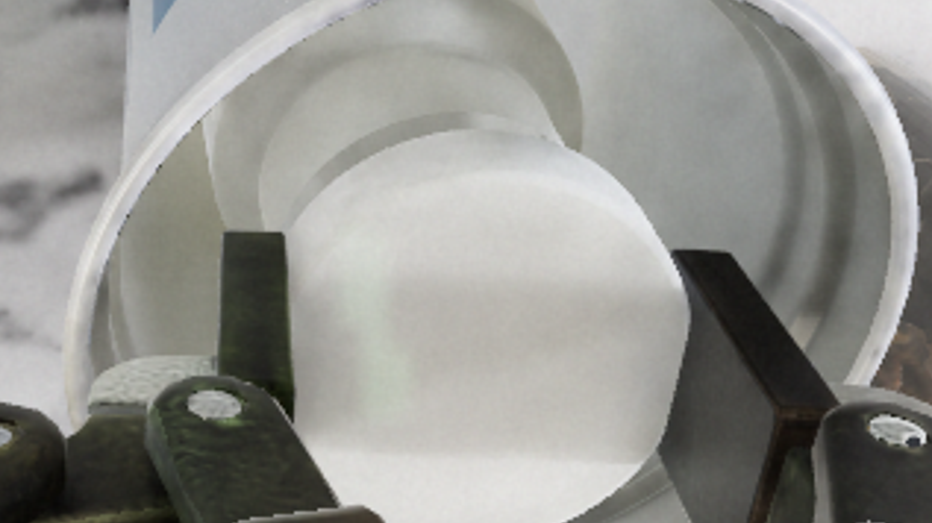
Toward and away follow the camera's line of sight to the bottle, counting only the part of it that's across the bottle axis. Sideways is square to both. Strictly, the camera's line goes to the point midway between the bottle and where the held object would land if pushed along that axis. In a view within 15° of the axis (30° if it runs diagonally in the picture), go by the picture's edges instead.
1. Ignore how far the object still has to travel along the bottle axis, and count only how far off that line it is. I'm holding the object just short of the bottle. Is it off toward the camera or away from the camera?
It's off toward the camera.

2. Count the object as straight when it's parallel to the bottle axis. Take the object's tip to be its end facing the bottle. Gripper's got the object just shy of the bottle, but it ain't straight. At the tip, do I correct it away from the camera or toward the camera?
Toward

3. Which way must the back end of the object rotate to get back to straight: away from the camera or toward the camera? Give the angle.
Away from the camera, 12°
